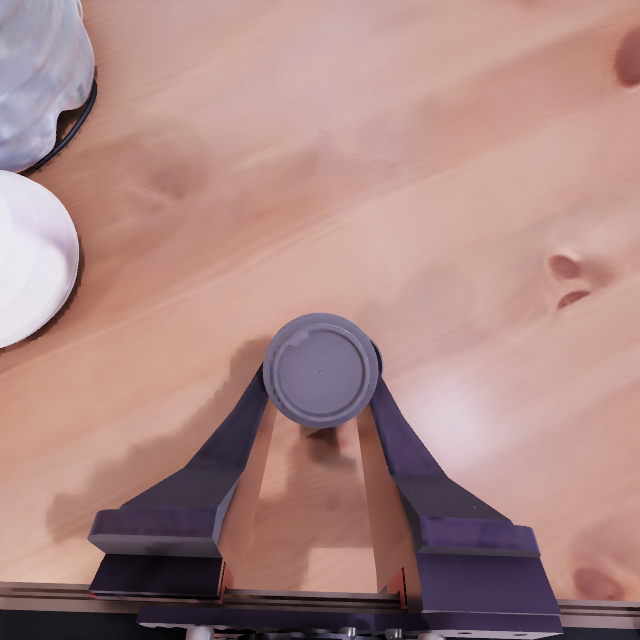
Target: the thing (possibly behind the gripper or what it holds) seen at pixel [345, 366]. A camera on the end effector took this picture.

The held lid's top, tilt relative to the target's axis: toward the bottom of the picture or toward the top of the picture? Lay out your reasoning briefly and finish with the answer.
Lower end at (320, 369)
10 mm back along its center line: (321, 374)
If it were straight, that would be at (320, 366)
The difference has a component of 7.7 px toward the bottom of the picture
At about 3.39 px/mm, that's 7.7 / 3.39 = 2.3 mm
Its top leans asin(2.3 / 10) = 13° that way, so its lower end points toward the top of the picture
=> Down
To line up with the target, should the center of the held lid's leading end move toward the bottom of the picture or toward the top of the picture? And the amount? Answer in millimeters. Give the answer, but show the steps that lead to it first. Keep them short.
Lower end at (320, 369), target at (345, 366)
Gap along the axis ≈ 35.2 mm
Pushed straight on, it lands at (320, 376)
Its miss has a component of 10.8 px toward the bottom of the picture
Scale that way ≈ 2.5 px/mm
Offset = 10.8 / 2.5 = 4.3 mm
=> 4.3 mm up
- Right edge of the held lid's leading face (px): (377, 369)
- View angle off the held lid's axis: 9°
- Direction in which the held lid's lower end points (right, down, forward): [-0.03, -0.03, 1.00]
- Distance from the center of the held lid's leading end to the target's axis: 11.2 mm
